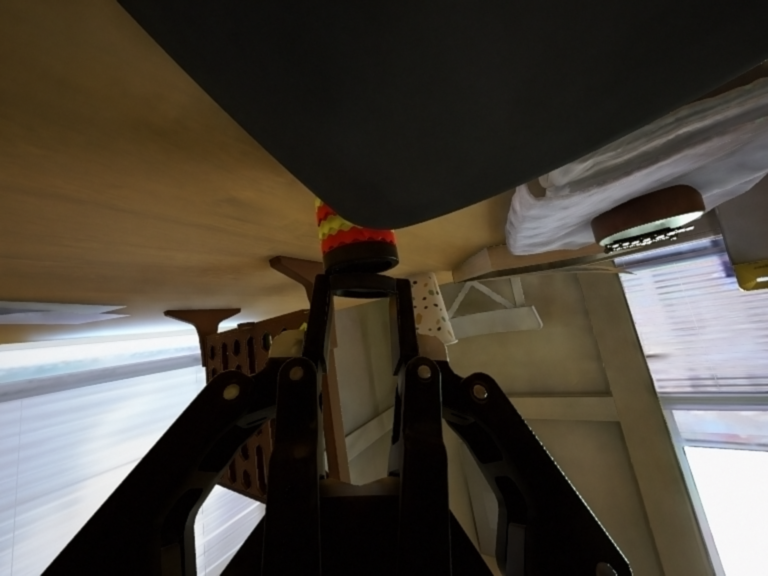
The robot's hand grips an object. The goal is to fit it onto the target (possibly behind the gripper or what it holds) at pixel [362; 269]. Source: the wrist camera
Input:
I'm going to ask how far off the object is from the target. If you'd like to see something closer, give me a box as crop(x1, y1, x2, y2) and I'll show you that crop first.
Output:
crop(290, 220, 420, 350)
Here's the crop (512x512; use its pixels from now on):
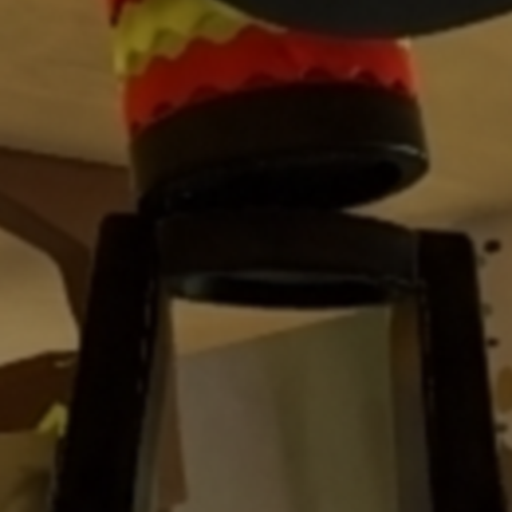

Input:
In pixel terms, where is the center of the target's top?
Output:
(285, 193)

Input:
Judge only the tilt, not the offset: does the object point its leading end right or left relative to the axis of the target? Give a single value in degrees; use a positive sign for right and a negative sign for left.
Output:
11

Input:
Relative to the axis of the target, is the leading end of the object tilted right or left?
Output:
Right

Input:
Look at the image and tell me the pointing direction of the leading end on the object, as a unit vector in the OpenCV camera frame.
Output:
[0.02, -0.98, 0.17]

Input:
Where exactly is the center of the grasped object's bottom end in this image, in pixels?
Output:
(287, 237)

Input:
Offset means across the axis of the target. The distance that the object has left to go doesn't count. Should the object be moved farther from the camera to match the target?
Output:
No

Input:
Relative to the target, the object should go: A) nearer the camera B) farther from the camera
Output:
A

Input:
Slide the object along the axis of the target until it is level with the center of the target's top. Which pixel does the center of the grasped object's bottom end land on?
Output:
(282, 209)

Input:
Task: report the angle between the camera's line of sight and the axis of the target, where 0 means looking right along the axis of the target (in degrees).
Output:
76 degrees

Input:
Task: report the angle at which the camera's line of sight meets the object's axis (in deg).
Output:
78 degrees

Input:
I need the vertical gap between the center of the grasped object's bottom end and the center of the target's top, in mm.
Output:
3 mm

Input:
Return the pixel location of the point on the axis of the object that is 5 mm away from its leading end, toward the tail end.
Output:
(285, 280)
